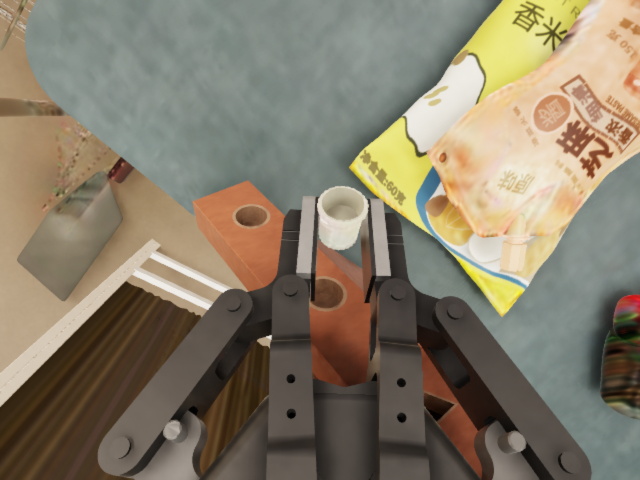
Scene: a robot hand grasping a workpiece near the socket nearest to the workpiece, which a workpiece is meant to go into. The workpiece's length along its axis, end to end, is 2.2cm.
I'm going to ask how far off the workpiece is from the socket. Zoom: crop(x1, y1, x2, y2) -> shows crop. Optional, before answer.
crop(250, 190, 430, 370)
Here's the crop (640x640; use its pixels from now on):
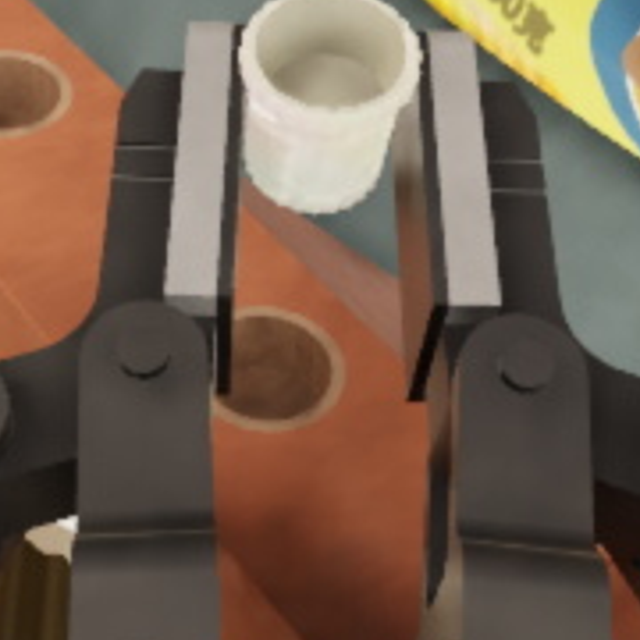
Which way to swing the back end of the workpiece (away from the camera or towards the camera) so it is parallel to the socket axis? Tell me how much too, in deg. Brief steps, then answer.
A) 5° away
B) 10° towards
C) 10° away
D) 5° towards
If it were straight, the workpiece would be seen about 46° from end-on
It's seen about 36° from end-on
Its back end leans 46 - 36 = 10° towards the camera, so its leading end points away from the camera
=> C
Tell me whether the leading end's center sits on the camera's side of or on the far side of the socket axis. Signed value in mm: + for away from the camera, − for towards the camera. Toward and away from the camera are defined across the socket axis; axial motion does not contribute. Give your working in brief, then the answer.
Leading end at [311, 164], socket at [265, 366]
Gap along the axis ≈ 34.9 mm
Pushed straight in, it lands at [289, 344]
Its miss has a component of 24.3 px away from the camera
Scale that way ≈ 5.74 px/mm
Offset = 24.3 / 5.74 = 4.2 mm
=> +4.2
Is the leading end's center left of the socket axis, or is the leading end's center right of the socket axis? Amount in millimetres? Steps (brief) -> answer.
Leading end at [311, 164], socket at [265, 366]
Gap along the axis ≈ 34.9 mm
Pushed straight in, it lands at [289, 344]
Its miss has a component of 21.6 px right
Scale that way ≈ 7.25 px/mm
Offset = 21.6 / 7.25 = 3.0 mm
=> 3.0 mm right
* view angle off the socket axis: 38°
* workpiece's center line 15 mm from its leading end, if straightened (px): [323, 70]
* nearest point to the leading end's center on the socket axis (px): [284, 186]
